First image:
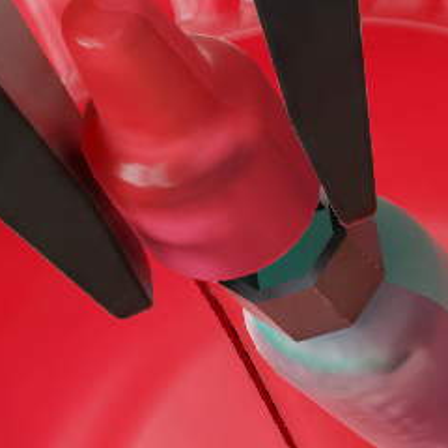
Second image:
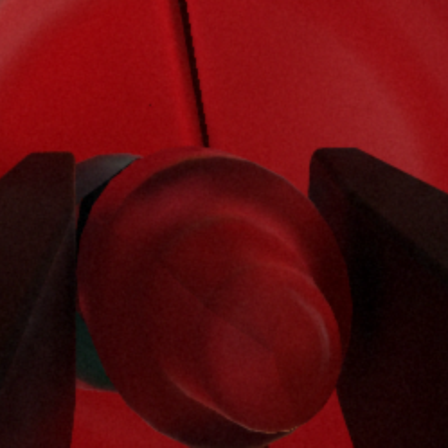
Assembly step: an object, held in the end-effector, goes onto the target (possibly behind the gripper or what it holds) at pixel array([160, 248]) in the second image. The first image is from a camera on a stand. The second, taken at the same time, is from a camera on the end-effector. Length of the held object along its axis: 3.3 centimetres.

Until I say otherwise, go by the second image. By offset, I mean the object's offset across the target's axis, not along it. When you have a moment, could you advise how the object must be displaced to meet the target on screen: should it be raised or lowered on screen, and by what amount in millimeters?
Raised, 2.5 mm
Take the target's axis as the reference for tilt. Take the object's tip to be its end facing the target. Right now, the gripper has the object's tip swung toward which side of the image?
Right
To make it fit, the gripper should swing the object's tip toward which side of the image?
Left
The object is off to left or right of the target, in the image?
Right
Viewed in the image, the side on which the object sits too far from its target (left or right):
Right
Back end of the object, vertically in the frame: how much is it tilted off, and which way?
12°, down
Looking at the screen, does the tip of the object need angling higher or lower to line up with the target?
Lower
